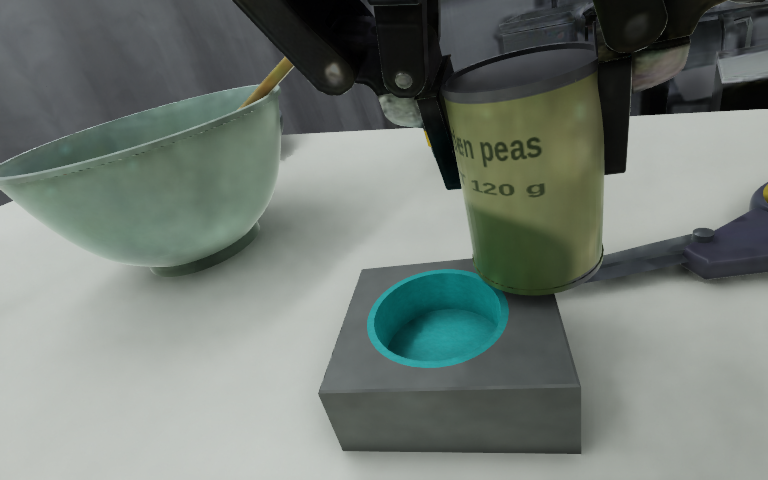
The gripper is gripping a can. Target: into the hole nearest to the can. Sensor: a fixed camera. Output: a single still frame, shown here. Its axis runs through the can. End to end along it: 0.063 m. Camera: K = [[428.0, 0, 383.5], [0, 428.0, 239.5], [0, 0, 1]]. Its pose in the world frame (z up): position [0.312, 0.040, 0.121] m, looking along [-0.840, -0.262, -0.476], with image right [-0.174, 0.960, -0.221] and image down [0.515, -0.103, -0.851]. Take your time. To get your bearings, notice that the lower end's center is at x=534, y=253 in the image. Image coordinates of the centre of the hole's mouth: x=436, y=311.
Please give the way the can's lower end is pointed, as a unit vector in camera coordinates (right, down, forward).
[0.26, 0.83, 0.50]
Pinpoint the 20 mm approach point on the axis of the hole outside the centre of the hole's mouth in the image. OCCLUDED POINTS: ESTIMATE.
x=425, y=262
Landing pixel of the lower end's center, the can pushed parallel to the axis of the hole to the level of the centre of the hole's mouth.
x=535, y=271
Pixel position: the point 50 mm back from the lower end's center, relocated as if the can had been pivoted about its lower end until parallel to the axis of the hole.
x=525, y=108
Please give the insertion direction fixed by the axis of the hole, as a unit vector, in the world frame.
[0.00, 0.00, -1.00]
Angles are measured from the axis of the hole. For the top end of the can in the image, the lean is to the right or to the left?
left
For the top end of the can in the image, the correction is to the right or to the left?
right
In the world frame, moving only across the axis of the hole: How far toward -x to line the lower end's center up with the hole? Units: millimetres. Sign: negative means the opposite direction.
-18.4
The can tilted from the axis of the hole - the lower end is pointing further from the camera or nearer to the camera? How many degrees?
Further, 2°
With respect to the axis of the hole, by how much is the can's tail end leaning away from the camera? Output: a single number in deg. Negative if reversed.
-2
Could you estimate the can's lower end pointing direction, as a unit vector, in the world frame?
[-0.04, 0.04, -1.00]
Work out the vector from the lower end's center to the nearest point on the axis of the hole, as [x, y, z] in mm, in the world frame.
[18.4, -34.1, 0.0]
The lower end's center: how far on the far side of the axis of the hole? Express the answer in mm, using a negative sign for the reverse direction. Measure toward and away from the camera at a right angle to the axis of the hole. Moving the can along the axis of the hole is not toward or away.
16.6
